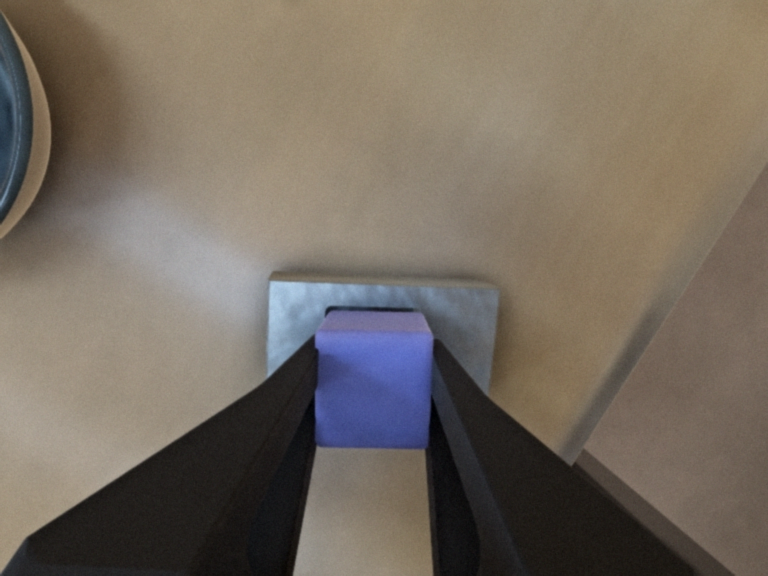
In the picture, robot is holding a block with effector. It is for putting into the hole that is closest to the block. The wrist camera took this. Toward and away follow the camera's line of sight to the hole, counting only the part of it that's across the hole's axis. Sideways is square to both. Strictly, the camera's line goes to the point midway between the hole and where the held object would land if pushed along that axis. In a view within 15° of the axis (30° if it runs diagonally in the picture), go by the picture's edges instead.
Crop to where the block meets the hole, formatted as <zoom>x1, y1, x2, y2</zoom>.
<zoom>280, 270, 490, 480</zoom>
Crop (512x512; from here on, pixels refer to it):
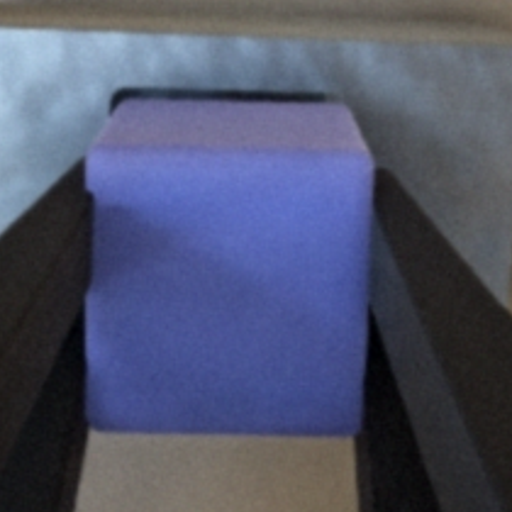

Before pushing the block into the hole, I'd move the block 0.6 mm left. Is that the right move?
Not yet. Tilt the block's rear end 8.3° right and 5.4° away from the camera, pivoting on its leading end. Turn it 2.3° clockwise, as seen from its rear end. Then make that move, and slide it straight in.

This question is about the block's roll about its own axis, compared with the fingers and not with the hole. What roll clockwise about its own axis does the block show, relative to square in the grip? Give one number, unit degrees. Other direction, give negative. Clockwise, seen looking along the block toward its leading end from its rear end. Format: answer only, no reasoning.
-1.9

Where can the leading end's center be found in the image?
(231, 218)

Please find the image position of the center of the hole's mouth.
(224, 212)

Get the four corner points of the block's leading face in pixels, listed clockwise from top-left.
(118, 96), (350, 101), (341, 336), (116, 331)

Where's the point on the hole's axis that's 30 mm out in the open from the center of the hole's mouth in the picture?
(267, 310)

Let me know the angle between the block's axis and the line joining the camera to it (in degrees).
17.6°

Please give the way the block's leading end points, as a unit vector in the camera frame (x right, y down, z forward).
[0.00, -0.14, 0.99]

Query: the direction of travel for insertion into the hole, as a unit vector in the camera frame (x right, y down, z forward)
[-0.17, -0.17, 0.97]

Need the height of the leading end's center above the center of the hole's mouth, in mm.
3.2 mm

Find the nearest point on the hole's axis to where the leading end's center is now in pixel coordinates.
(228, 220)

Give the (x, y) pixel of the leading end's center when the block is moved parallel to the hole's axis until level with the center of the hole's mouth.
(228, 209)

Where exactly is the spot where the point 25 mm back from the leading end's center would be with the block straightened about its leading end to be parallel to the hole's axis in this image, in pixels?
(269, 299)
